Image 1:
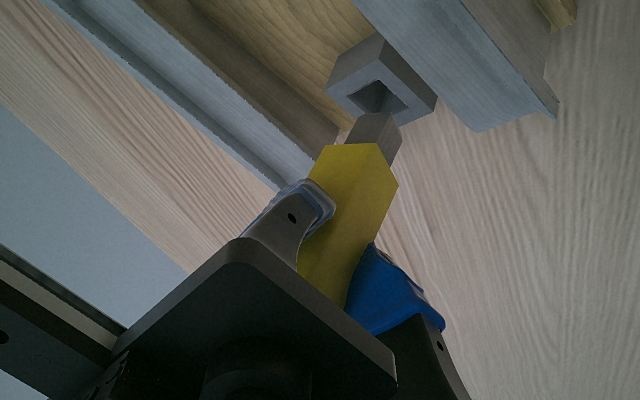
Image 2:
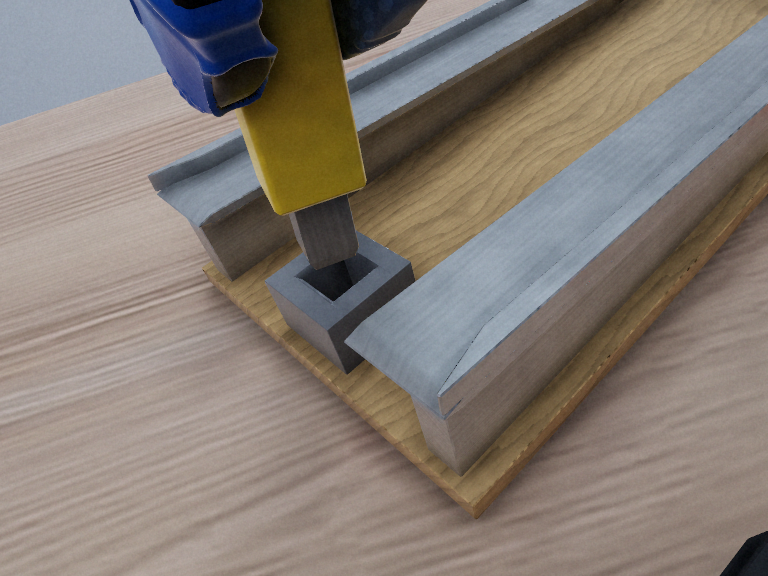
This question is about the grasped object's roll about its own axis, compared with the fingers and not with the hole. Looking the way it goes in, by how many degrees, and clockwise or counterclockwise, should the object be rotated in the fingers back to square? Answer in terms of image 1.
It should be rotated 22° counterclockwise back to square.
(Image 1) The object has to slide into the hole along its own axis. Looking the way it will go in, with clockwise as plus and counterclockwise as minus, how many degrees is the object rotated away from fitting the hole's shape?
+19°
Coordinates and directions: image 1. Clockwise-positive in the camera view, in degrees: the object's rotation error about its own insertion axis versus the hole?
19°
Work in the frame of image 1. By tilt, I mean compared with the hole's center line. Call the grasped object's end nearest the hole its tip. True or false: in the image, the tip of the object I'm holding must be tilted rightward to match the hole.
False
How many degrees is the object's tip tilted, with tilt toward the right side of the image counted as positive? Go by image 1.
7°
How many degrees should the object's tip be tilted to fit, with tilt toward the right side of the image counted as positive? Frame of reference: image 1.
-7°
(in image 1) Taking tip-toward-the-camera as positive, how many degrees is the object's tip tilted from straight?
-2 degrees
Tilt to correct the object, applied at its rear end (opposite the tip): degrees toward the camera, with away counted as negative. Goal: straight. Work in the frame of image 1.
-2°
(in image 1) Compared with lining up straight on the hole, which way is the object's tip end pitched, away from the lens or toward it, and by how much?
Away from the lens, 2°
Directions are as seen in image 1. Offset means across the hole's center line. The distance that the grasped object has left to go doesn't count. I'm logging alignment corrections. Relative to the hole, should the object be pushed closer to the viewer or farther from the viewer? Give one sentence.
It should be pushed farther from the viewer.
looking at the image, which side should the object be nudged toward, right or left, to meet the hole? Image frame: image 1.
left
